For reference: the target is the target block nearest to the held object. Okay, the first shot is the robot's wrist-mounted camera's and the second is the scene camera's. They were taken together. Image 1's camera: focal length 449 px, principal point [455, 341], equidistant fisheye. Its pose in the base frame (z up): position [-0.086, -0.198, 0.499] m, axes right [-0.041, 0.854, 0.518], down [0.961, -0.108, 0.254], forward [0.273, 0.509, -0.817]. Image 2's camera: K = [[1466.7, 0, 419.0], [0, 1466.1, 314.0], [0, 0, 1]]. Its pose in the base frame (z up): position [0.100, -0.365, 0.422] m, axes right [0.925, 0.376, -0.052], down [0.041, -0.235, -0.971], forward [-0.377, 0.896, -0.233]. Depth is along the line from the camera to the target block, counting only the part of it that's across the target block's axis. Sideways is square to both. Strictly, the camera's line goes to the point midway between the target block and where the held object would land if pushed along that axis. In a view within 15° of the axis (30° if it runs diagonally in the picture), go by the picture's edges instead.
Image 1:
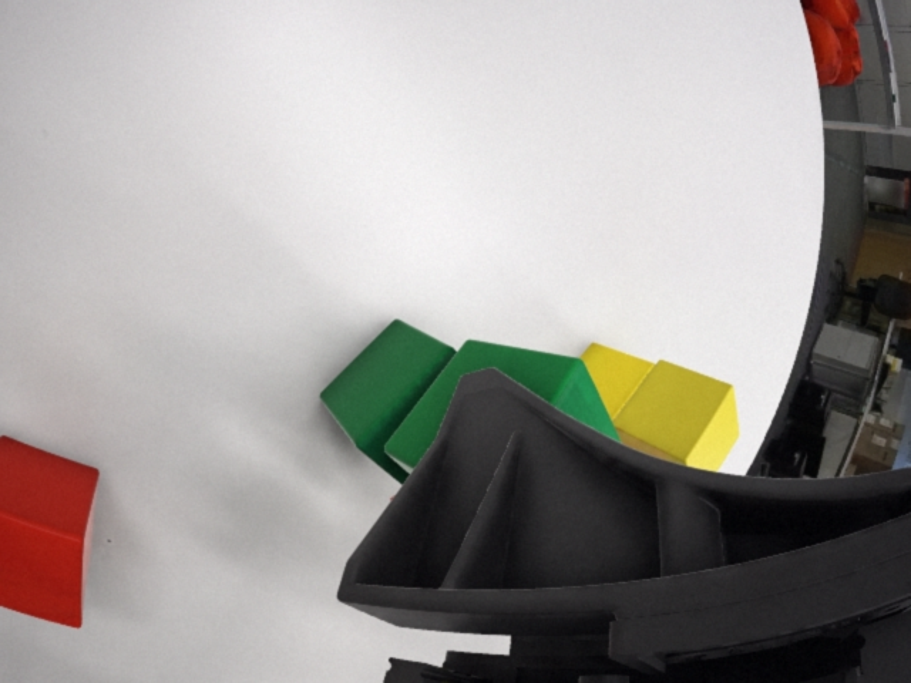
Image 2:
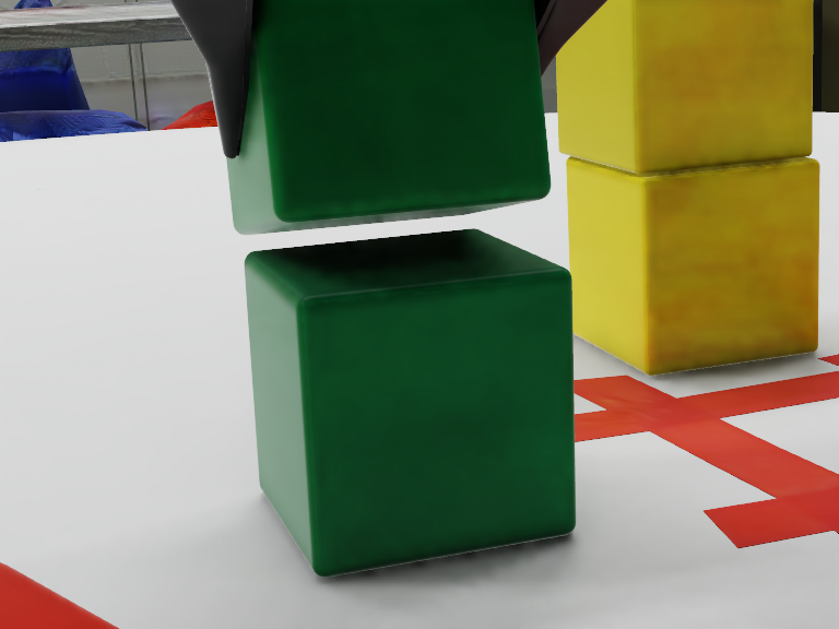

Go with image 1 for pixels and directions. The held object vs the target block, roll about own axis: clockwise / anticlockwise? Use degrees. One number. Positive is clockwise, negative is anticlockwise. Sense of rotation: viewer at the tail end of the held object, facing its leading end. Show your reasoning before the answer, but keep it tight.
Across its leading end, its midline runs from [421, 484] to [497, 380]
Matched to the target block, that would run from [422, 485] to [496, 379]
So it's rolled about 1° clockwise
Answer: 1
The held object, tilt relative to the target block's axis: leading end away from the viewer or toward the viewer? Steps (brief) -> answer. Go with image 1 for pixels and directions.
If it were straight, the held object would be seen about 42° from end-on
It's seen about 45° from end-on
Its tail end leans 45 - 42 = 3° away from the viewer, so its leading end points toward the viewer
Answer: toward
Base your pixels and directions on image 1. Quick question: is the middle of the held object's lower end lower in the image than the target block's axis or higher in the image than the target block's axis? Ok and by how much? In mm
higher, 5.5 mm
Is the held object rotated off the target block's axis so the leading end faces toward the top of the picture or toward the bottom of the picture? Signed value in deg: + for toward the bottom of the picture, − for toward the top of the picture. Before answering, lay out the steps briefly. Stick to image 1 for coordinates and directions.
Leading end at [461, 431]
10 mm back along its center line: [479, 438]
If it were straight, that would be at [476, 442]
The difference has a component of 5.8 px toward the top of the picture
At about 2.84 px/mm, that's 5.8 / 2.84 = 2.0 mm
Its tail end leans asin(2.0 / 10) = 12° that way, so its leading end points toward the bottom of the picture
Answer: 12
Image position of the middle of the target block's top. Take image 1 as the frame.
[442, 435]
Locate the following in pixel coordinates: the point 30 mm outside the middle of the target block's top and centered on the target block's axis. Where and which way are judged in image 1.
[488, 473]
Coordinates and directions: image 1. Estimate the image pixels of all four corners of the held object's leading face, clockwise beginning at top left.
[466, 336], [523, 417], [456, 514], [379, 447]
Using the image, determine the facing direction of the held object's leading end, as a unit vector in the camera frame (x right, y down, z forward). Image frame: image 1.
[-0.65, -0.11, 0.75]
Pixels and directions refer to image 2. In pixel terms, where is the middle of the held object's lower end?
[385, 218]
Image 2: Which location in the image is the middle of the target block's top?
[398, 257]
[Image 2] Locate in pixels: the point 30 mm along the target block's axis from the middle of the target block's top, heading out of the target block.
[389, 94]
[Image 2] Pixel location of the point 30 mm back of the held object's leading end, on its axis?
[368, 58]
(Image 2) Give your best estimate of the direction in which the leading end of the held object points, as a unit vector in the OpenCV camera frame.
[0.10, 0.99, 0.03]
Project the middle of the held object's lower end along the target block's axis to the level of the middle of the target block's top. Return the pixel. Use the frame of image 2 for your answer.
[387, 252]
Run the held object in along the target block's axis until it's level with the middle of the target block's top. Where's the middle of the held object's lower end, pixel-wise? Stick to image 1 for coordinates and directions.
[452, 424]
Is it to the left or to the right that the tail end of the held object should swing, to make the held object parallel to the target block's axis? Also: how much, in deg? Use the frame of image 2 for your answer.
right, 3 degrees
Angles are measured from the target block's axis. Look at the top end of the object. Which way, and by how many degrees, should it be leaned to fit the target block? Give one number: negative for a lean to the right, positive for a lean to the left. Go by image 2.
-3°
